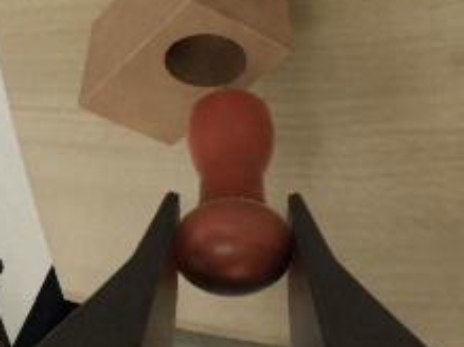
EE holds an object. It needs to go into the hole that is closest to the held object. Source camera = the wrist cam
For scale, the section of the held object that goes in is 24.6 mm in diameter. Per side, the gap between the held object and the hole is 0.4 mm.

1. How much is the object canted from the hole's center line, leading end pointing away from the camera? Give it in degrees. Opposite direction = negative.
14
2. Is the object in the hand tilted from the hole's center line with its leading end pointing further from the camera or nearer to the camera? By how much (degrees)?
Further, 14°
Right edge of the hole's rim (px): (247, 61)
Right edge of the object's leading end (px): (273, 120)
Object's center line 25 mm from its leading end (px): (231, 182)
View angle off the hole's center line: 49°
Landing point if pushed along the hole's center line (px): (229, 62)
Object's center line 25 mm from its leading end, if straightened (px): (232, 196)
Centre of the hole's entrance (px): (205, 61)
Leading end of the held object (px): (230, 120)
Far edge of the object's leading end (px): (230, 151)
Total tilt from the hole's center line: 14°
